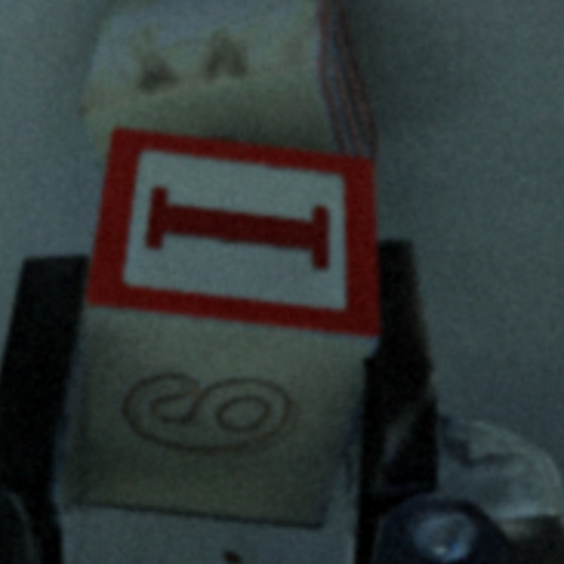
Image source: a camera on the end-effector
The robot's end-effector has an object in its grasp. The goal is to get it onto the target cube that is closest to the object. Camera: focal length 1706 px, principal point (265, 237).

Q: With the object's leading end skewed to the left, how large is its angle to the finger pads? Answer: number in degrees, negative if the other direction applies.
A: -0.4

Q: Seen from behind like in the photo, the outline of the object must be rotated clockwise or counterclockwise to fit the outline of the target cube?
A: counterclockwise

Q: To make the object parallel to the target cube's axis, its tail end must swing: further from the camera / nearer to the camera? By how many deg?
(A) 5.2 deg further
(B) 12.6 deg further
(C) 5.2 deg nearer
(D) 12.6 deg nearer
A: C

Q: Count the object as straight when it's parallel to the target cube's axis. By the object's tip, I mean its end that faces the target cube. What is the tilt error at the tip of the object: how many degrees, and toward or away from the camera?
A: 5.2° toward the camera

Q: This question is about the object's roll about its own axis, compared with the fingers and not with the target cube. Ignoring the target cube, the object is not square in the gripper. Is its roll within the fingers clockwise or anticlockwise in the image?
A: Clockwise

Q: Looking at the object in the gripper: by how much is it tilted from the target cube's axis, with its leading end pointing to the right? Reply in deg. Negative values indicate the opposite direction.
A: -3.4

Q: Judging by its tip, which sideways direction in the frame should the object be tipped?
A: Right
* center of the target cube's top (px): (231, 192)
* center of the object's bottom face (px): (223, 243)
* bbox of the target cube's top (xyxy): [75, 60, 380, 310]
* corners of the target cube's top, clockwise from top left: (75, 111), (321, 60), (380, 268), (151, 310)
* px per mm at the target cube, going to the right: 8.1
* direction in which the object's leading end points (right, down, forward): [0.01, -0.65, 0.76]

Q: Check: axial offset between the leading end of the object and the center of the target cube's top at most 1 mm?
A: no
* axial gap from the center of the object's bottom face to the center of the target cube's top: 11 mm
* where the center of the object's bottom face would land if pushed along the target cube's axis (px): (230, 192)
